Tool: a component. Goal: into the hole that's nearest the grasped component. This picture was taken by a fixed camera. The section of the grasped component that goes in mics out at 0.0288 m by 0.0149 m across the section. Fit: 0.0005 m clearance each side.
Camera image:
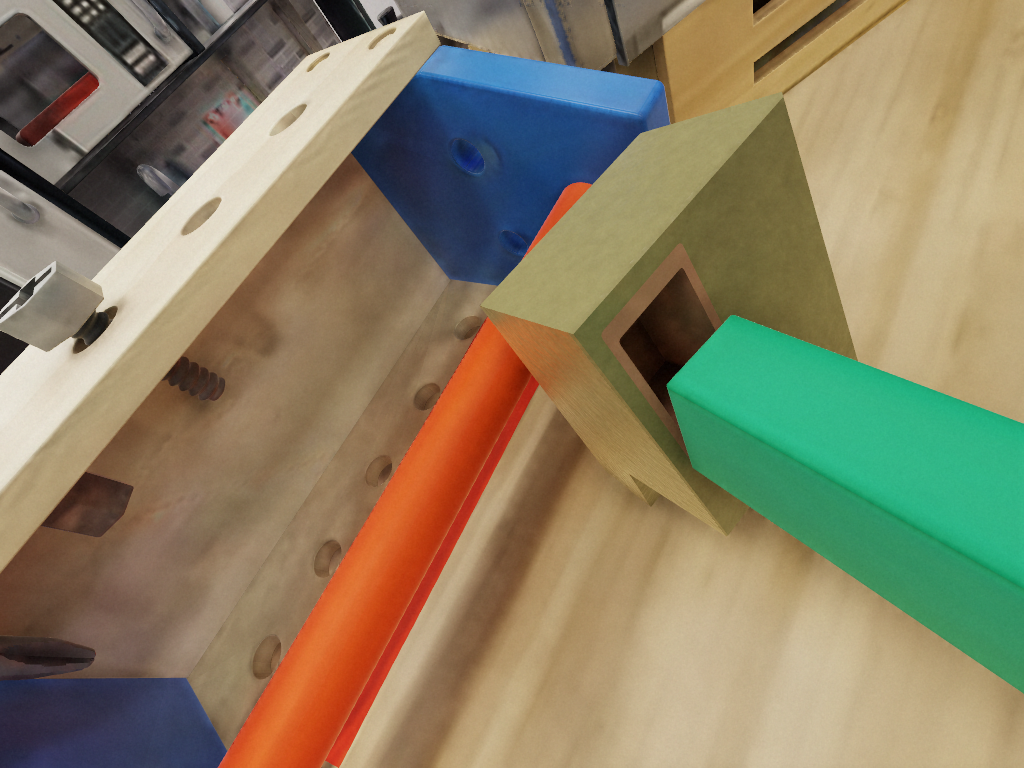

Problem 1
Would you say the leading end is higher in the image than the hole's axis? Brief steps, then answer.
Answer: Leading end at (708, 399), hole at (687, 365)
Gap along the axis ≈ 4.2 mm
Pushed straight in, it lands at (688, 392)
Its miss has a component of 25.9 px toward the bottom of the picture
Scale that way ≈ 5.87 px/mm
Offset = 25.9 / 5.87 = 4.4 mm
Final answer: No
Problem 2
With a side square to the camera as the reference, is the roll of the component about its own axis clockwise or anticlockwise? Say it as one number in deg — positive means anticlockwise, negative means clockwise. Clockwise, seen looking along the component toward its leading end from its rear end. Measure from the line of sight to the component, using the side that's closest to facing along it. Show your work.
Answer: Across its leading end, its midline runs from (679, 432) to (737, 368)
Square to the camera, that would run from (684, 437) to (733, 360)
So it's rolled about 24° clockwise
Final answer: -24
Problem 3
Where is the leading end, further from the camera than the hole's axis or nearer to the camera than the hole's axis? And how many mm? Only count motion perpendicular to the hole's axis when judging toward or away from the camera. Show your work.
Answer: Leading end at (708, 399), hole at (687, 365)
Gap along the axis ≈ 4.2 mm
Pushed straight in, it lands at (688, 392)
Its miss has a component of 10.2 px further from the camera
Scale that way ≈ 3.81 px/mm
Offset = 10.2 / 3.81 = 2.7 mm
Final answer: 2.7 mm further
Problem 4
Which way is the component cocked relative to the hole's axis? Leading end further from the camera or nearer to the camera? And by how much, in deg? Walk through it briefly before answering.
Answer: If it were straight, the component would be seen about 55° from end-on
It's seen about 68° from end-on
Its rear end leans 68 - 55 = 13° further from the camera, so its leading end points nearer to the camera
Final answer: 13° nearer
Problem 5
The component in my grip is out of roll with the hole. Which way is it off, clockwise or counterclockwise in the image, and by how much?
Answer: Clockwise, by 2°.
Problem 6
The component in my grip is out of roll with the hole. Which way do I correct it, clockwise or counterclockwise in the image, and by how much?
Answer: Counterclockwise, by 2°.
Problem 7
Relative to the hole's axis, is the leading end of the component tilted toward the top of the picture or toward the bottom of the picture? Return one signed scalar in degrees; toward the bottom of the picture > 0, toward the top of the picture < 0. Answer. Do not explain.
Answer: -9
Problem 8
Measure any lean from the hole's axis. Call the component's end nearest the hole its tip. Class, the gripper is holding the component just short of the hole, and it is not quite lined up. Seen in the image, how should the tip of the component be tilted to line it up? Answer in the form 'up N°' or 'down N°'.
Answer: down 9°
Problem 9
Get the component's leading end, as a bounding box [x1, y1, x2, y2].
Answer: [663, 312, 741, 467]
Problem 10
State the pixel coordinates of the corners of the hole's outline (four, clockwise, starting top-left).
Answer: (682, 266), (743, 384), (692, 447), (617, 340)
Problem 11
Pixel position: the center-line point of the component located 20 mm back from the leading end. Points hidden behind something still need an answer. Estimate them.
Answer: (838, 470)
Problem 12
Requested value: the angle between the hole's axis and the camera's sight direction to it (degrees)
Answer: 52
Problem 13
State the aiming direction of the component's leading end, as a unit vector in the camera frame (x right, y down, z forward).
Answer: [-0.57, -0.45, 0.68]
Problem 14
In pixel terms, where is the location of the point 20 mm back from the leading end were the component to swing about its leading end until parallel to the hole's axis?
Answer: (840, 447)
